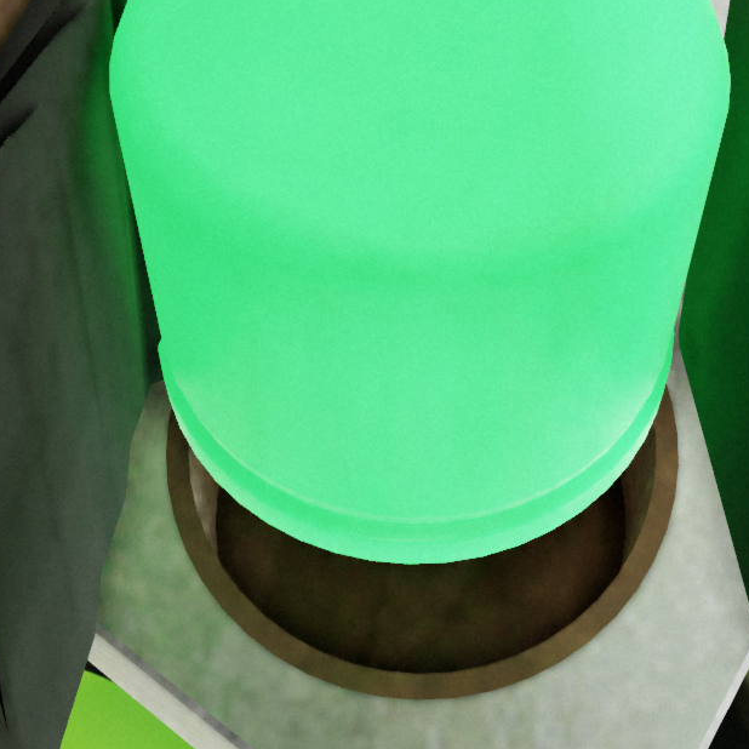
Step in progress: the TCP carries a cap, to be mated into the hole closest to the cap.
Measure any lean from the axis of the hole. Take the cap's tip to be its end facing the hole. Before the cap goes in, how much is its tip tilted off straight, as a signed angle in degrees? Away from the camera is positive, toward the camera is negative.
-5.6°

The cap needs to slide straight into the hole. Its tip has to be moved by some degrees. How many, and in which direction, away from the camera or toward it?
5.6 degrees, away from the camera.

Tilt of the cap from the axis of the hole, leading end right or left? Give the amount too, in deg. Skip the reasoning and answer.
0.1° left

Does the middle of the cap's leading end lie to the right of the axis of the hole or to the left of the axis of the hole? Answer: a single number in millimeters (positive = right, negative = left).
-1

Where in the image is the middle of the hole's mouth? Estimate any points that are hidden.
(423,427)

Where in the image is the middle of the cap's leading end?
(416,325)

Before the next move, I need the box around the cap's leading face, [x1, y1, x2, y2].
[164, 140, 665, 567]

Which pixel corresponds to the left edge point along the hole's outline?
(190,423)

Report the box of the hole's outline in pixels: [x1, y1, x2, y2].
[188, 231, 656, 672]

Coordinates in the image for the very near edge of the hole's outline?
(419,673)

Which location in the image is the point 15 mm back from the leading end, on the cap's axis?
(419,163)

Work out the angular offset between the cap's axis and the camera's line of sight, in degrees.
33.5

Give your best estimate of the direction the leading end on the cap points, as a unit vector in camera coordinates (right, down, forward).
[-0.02, 0.66, 0.75]

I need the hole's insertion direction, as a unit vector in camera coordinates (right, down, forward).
[-0.02, 0.59, 0.81]

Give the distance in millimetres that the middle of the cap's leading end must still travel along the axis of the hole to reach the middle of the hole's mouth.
16 mm

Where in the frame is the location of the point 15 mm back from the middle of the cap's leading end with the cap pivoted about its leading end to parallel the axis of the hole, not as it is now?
(417,185)

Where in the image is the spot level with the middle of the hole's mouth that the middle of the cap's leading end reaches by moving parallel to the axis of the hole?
(415,429)

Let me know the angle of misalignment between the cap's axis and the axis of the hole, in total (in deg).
5.6
